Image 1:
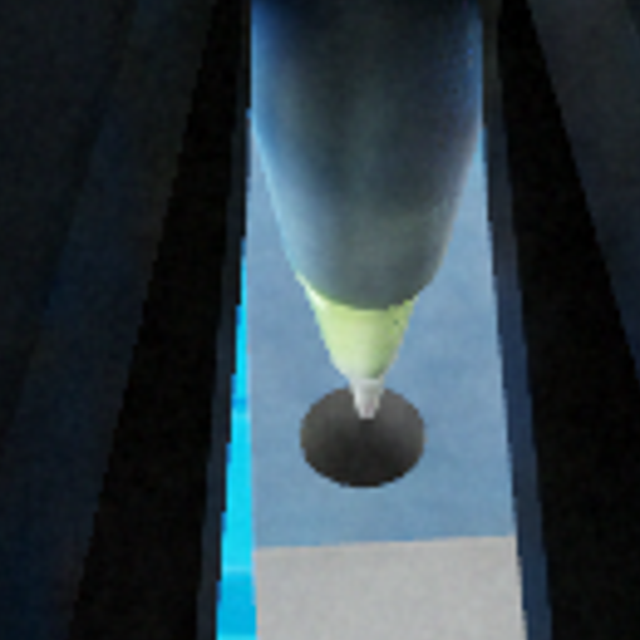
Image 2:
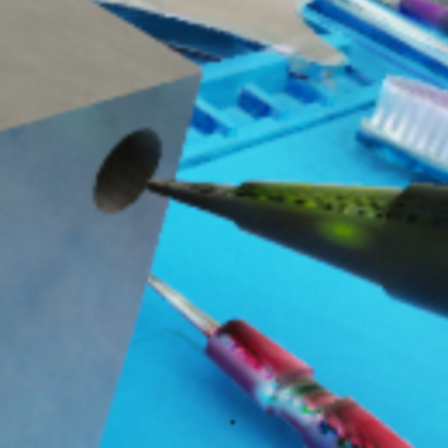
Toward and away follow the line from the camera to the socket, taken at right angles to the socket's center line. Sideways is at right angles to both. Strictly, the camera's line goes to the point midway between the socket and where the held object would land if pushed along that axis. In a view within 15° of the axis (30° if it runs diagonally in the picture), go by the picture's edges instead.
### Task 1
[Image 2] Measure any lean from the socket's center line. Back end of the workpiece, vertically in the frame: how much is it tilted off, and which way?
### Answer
17°, up
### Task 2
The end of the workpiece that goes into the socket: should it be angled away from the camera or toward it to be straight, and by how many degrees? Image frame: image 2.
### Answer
Toward the camera, 11°
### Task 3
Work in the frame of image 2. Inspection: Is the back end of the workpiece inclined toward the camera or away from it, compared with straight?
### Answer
The back end is inclined 11° toward the camera.
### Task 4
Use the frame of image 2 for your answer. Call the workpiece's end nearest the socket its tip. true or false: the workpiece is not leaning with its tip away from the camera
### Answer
false
